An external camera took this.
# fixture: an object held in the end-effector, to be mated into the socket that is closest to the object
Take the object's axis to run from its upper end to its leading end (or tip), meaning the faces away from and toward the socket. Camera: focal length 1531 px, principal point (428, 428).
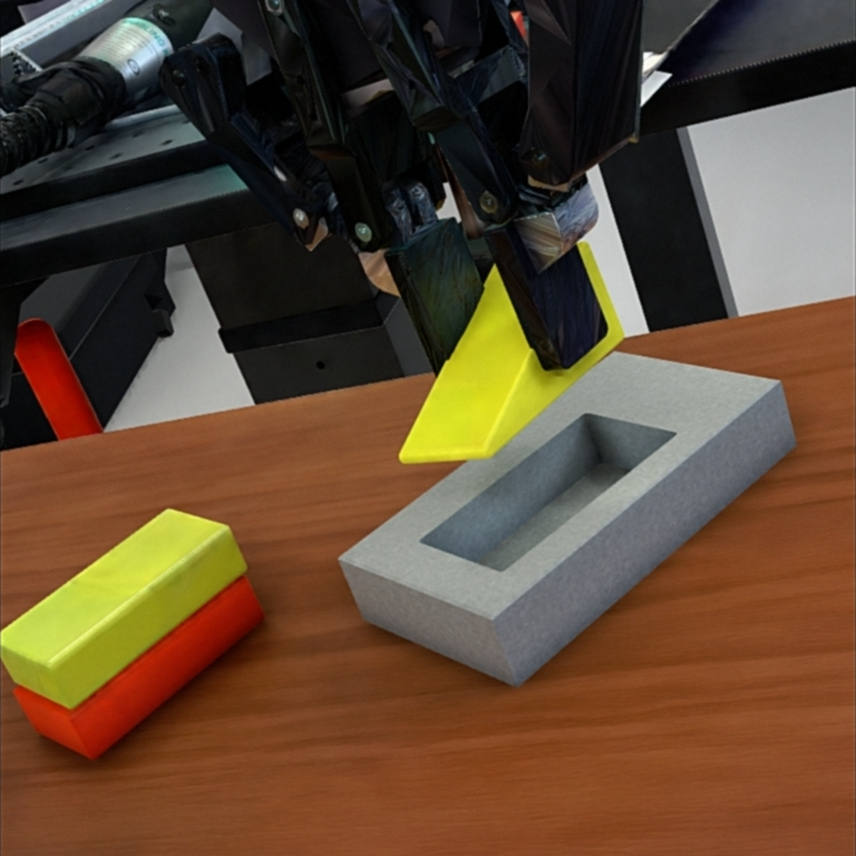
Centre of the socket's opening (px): (548, 487)
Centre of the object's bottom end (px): (516, 400)
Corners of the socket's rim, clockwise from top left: (416, 541), (585, 412), (678, 433), (505, 573)
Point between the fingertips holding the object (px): (525, 362)
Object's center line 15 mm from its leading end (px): (493, 346)
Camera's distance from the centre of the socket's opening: 38.3 cm
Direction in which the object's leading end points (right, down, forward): [0.39, 0.86, 0.32]
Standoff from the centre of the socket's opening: 2.6 cm
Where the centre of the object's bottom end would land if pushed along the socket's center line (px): (546, 487)
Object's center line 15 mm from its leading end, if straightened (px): (498, 347)
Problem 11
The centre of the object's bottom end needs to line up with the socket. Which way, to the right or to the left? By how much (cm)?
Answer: 0.1 cm right
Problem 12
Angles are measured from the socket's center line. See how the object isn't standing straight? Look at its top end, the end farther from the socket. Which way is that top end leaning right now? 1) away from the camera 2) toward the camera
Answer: 1
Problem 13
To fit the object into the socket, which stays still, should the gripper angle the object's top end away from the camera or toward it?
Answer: Angle the top end 7 degrees toward the camera.
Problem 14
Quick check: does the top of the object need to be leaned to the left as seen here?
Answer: No.
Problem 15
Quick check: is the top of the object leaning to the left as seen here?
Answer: Yes.
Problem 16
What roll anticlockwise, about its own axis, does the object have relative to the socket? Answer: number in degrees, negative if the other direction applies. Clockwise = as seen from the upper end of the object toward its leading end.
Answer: 11
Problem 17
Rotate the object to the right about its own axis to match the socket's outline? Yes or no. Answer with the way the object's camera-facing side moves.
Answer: No
